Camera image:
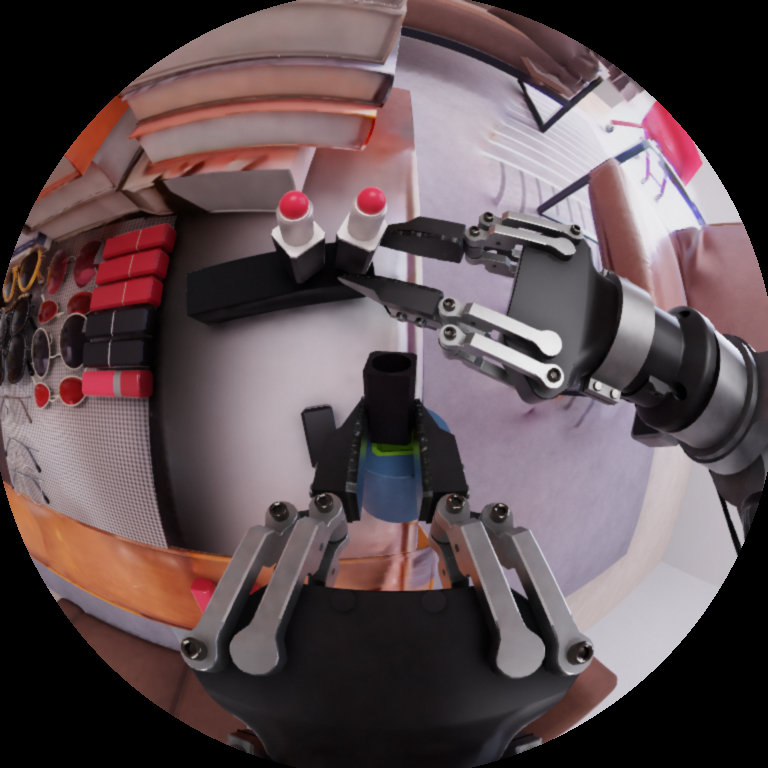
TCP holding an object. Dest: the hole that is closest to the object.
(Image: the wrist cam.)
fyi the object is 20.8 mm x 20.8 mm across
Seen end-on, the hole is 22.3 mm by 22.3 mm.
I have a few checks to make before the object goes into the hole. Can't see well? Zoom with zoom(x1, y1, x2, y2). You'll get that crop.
zoom(290, 340, 440, 490)
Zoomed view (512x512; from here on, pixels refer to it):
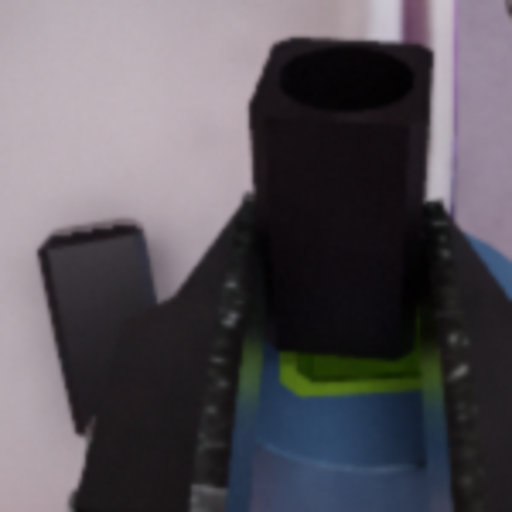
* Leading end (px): (345, 315)
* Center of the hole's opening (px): (371, 323)
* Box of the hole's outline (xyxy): [294, 269, 458, 384]
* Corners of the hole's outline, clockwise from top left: (294, 276), (437, 269), (458, 374), (296, 384)
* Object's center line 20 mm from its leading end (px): (345, 203)
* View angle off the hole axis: 45°
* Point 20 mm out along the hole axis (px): (371, 215)
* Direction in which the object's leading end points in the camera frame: [0.01, 0.84, 0.54]
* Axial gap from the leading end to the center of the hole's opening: 1.5 mm
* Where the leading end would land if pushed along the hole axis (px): (345, 322)
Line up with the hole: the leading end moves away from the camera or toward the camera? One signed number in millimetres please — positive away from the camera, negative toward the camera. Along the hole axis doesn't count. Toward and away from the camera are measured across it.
-0.3
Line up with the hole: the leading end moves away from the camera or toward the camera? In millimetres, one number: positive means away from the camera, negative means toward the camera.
-0.3
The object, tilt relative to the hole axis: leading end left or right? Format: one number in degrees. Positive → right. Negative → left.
-1
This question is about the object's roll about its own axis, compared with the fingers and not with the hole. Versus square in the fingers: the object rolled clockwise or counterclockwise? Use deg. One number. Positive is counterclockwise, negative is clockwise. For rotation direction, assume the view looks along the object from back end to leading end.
-6
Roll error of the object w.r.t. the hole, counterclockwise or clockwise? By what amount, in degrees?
10° clockwise
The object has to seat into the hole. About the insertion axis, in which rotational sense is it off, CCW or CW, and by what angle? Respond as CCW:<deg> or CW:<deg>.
CW:10
